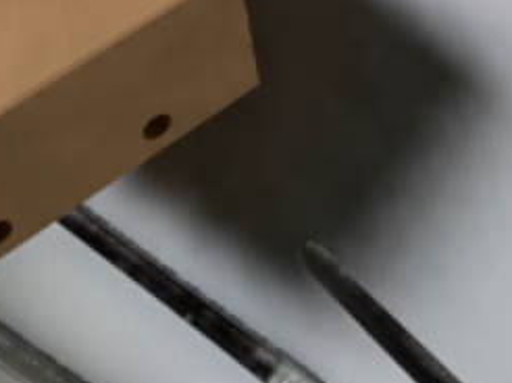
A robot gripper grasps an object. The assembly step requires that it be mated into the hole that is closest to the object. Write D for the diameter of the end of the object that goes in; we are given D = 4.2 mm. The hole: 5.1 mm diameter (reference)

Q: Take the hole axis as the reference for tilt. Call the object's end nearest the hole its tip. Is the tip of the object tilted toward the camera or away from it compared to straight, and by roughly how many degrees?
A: Away from the camera, 11°
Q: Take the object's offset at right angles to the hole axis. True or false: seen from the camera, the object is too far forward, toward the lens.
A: True
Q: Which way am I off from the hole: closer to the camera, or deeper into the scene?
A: Closer to the camera.
